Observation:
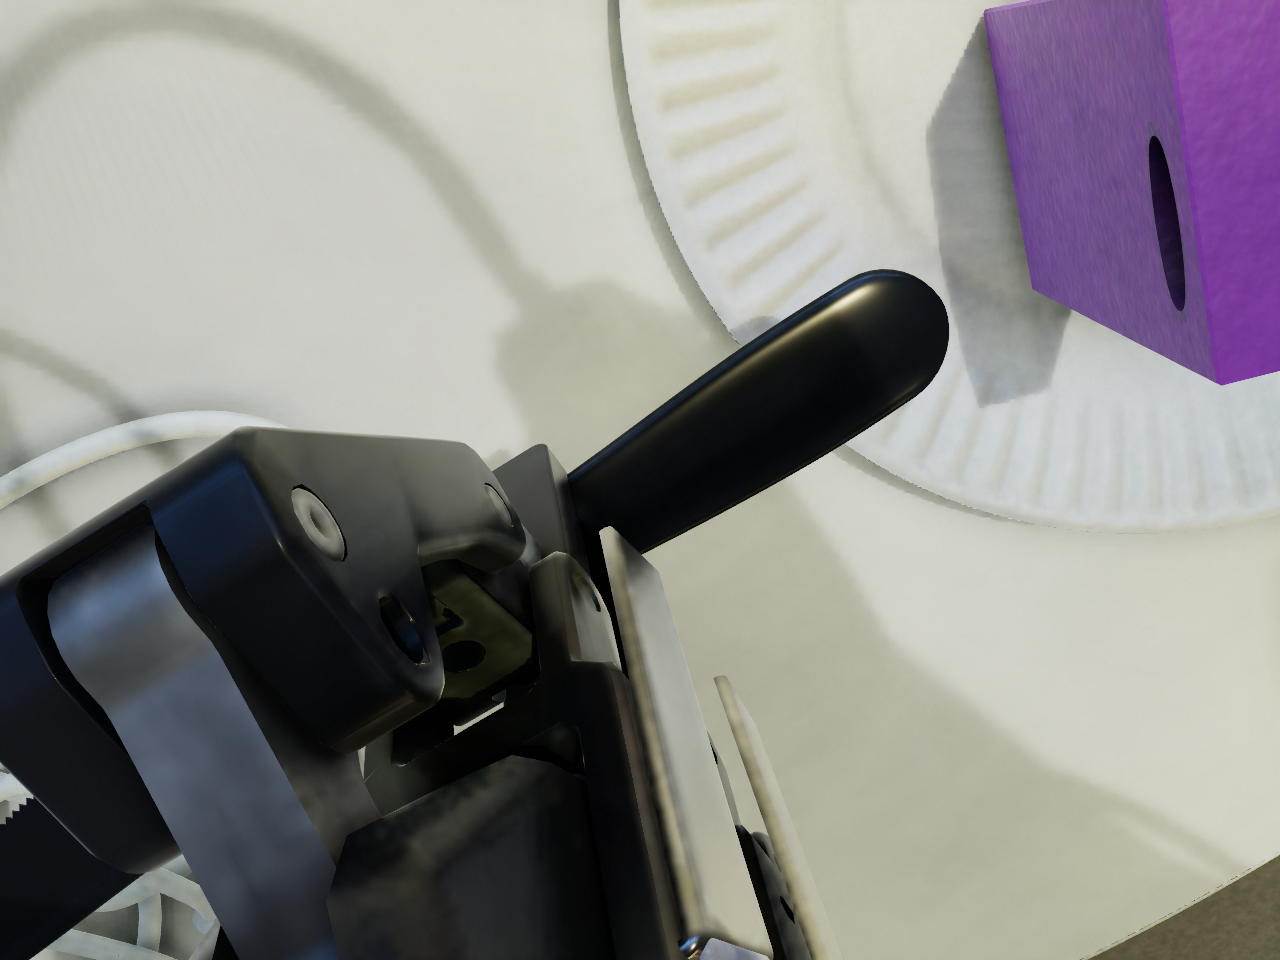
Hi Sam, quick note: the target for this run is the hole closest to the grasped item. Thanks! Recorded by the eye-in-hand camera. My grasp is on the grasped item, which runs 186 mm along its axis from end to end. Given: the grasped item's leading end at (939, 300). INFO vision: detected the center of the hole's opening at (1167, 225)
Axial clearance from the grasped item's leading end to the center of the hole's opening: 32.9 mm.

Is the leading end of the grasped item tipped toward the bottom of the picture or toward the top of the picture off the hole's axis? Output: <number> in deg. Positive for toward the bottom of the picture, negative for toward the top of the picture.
-18.5

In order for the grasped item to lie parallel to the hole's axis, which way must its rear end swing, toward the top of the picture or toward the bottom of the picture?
Up

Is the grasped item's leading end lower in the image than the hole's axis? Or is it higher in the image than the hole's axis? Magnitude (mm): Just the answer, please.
2.2 mm lower

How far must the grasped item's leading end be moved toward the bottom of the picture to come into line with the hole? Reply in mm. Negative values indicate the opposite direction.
-2.2

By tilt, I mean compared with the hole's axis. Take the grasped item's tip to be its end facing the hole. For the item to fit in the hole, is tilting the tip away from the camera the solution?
No

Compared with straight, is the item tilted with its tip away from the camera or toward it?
It's tilted with its tip away from the camera.

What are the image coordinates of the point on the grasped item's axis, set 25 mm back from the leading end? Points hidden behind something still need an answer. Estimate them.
(791, 396)

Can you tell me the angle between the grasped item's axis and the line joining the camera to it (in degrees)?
78.5

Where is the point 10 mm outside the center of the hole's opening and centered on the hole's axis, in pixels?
(1096, 243)

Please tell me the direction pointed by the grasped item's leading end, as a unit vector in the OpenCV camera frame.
[0.84, -0.54, -0.05]

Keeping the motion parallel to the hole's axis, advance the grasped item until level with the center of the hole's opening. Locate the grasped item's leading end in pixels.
(1170, 240)

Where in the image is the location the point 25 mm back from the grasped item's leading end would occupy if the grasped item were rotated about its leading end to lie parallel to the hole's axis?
(768, 344)
